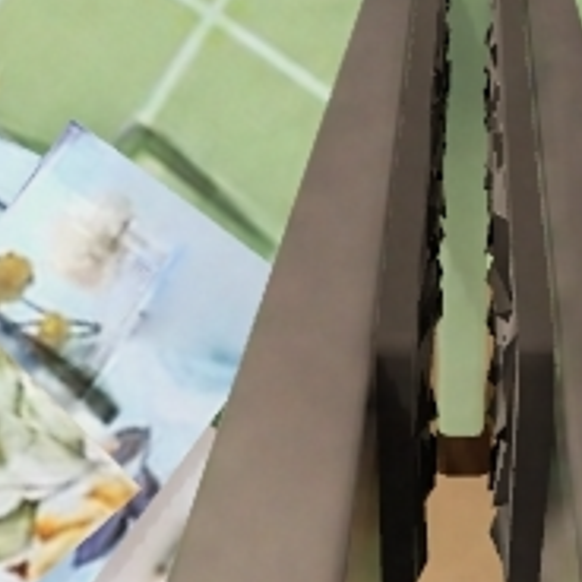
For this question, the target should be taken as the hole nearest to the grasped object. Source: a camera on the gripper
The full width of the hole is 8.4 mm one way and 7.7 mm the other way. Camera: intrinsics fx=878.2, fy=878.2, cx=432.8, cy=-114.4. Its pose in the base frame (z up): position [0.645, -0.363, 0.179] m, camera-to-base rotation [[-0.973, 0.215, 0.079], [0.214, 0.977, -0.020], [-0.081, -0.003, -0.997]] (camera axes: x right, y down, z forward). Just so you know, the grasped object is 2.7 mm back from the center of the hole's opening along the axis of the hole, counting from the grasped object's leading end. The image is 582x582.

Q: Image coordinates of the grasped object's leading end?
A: (460, 419)
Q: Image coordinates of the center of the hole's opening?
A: (463, 448)
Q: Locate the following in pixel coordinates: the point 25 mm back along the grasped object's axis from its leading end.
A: (462, 303)
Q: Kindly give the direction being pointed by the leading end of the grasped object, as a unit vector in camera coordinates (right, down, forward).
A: [0.00, 0.89, 0.45]
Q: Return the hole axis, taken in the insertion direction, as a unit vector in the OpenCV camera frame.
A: [0.09, 0.87, 0.48]
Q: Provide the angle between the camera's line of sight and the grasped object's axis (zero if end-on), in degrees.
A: 31.9
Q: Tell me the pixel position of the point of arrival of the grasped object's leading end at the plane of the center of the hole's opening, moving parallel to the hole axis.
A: (462, 429)
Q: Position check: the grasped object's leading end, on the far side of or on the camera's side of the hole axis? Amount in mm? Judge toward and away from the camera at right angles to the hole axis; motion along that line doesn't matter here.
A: 2.6 mm to the far side
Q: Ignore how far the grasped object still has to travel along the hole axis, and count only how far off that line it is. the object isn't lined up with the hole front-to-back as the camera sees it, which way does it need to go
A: forward, toward the camera
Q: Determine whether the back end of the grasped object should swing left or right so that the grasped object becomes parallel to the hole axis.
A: Left
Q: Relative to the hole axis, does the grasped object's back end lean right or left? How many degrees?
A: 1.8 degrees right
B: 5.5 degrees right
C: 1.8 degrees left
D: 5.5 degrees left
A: B
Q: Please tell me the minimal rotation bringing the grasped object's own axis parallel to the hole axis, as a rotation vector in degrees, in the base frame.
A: [-2, 3, 4]
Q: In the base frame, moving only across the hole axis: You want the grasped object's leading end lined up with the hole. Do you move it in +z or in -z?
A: +z
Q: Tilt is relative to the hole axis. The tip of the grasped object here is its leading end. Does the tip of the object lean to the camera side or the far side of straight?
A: It leans to the camera side, by 1.5°.
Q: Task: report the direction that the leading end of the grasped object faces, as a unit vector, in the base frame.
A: [0.22, 0.86, -0.45]
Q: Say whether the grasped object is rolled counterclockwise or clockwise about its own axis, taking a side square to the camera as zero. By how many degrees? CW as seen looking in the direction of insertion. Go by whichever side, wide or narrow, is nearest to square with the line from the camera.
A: 0.1 degrees counterclockwise
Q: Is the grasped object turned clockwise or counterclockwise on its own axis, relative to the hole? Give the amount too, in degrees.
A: 0.4 degrees counterclockwise
